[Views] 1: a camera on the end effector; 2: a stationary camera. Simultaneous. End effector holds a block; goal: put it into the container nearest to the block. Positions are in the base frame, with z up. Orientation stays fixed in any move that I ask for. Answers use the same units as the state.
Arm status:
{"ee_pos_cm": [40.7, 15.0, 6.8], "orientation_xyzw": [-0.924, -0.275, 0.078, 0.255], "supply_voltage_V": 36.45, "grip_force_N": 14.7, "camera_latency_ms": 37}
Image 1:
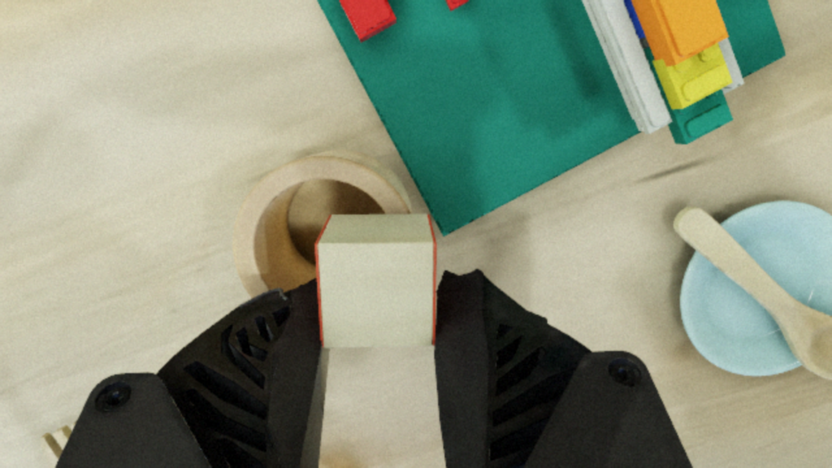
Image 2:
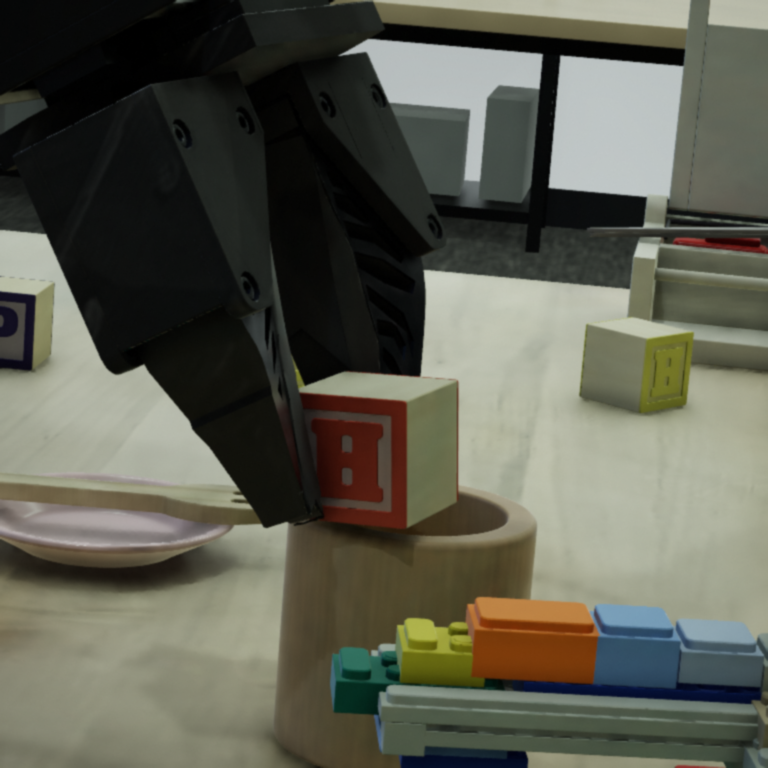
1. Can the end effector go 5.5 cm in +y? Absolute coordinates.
[40.7, 20.5, 6.8]
